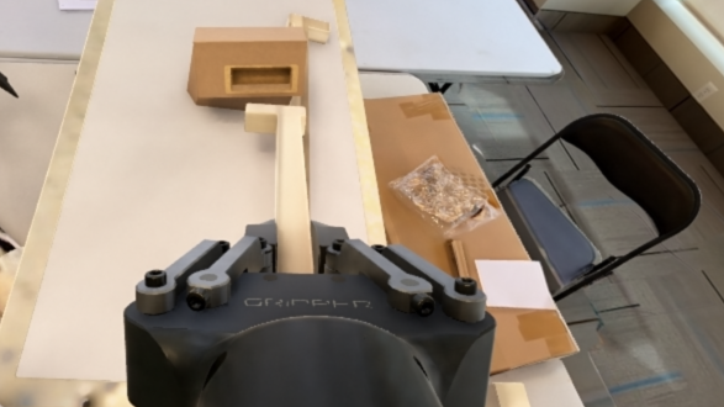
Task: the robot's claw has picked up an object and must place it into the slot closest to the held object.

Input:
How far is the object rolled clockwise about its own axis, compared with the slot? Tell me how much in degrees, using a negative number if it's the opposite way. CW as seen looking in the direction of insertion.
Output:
3
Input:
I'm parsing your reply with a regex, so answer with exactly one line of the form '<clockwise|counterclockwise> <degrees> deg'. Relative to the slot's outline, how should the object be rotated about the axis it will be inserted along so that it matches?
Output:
counterclockwise 3 deg
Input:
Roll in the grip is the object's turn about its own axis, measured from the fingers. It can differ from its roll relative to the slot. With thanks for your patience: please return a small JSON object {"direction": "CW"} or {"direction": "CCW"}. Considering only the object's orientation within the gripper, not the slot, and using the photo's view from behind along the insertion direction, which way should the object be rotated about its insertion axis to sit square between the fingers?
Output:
{"direction": "CCW"}
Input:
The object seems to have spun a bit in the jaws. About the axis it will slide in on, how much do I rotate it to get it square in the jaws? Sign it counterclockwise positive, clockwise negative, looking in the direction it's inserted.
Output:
2°
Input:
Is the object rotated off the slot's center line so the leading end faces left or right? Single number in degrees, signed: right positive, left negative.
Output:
4
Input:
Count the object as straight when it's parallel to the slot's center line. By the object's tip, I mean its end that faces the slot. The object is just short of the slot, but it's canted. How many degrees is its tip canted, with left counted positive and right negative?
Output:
-4°
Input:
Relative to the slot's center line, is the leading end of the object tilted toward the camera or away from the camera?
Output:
Away
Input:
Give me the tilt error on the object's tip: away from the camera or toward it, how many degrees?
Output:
Away from the camera, 4°
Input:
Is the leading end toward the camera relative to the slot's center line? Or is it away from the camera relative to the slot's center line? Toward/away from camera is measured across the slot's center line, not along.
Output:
Away
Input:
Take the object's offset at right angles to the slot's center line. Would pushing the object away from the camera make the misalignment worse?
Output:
Yes
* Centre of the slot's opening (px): (261, 79)
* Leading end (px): (275, 114)
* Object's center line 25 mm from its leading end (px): (274, 129)
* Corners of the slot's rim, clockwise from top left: (230, 67), (292, 66), (291, 90), (231, 91)
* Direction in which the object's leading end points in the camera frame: [0.01, -0.54, 0.84]
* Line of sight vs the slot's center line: 24°
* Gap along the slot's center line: 14.7 mm
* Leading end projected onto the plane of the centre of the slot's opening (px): (273, 105)
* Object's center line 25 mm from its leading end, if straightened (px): (277, 131)
